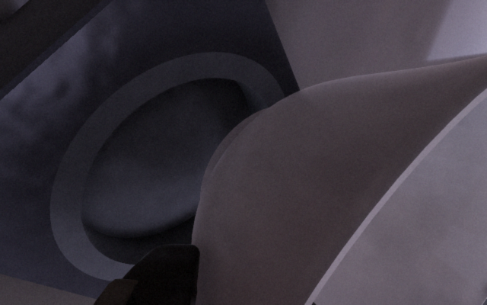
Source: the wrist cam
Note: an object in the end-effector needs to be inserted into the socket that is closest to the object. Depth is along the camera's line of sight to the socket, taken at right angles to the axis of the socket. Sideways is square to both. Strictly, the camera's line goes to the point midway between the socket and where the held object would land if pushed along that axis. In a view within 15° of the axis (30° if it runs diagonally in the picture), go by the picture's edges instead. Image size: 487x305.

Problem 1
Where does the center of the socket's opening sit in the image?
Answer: [192, 180]

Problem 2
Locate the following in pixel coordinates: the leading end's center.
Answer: [264, 175]

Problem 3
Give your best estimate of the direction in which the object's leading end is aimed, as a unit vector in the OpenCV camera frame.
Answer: [-0.58, -0.42, 0.70]

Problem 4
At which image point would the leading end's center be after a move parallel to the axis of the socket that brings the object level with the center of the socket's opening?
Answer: [235, 150]

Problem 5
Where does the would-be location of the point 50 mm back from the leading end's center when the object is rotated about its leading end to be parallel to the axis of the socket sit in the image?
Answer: [376, 269]

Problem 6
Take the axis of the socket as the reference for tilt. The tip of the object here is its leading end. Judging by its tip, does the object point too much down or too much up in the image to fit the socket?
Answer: down

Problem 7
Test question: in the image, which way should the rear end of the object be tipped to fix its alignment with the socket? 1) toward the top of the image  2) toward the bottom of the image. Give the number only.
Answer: 2

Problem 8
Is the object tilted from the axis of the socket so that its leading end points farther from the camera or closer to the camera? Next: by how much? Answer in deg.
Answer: farther, 7°

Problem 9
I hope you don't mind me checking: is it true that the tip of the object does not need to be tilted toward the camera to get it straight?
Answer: No

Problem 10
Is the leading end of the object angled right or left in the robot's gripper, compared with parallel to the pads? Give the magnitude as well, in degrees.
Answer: left, 30°

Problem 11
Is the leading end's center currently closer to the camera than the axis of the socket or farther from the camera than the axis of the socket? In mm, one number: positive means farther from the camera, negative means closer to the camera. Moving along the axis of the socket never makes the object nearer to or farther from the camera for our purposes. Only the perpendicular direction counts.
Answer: 6.7

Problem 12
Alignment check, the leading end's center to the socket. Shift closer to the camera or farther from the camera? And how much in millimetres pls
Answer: closer, 6.7 mm

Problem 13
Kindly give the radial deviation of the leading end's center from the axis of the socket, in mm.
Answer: 20.9 mm
